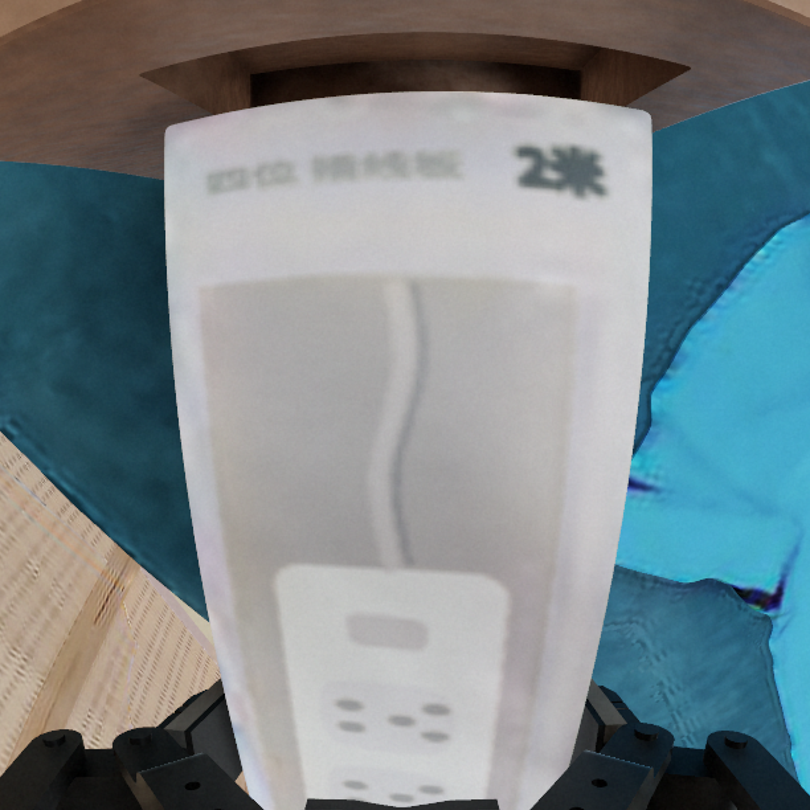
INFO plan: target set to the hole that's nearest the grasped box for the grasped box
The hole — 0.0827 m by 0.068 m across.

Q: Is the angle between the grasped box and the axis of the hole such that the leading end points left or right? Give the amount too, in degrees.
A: 1° right
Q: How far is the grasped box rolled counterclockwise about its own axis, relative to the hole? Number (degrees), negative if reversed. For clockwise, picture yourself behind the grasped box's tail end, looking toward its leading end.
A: 6
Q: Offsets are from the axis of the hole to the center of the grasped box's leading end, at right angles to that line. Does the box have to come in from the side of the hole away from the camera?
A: Yes
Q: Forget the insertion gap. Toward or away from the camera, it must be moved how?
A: Toward the camera
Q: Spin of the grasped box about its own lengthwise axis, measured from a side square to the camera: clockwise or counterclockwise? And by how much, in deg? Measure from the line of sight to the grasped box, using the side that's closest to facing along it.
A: 6° counterclockwise
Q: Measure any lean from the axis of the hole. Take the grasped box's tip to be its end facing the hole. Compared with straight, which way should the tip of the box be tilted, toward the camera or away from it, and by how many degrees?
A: Toward the camera, 6°
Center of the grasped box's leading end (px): x=416, y=143
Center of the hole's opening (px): x=415, y=90
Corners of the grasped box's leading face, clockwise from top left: x=161, y=124, x=652, y=108, x=582, y=186, x=281, y=185
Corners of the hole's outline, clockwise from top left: x=135, y=74, x=694, y=67, x=579, y=134, x=253, y=137
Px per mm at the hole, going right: 5.2
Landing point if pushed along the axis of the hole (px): x=415, y=95
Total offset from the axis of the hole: 4.7 mm
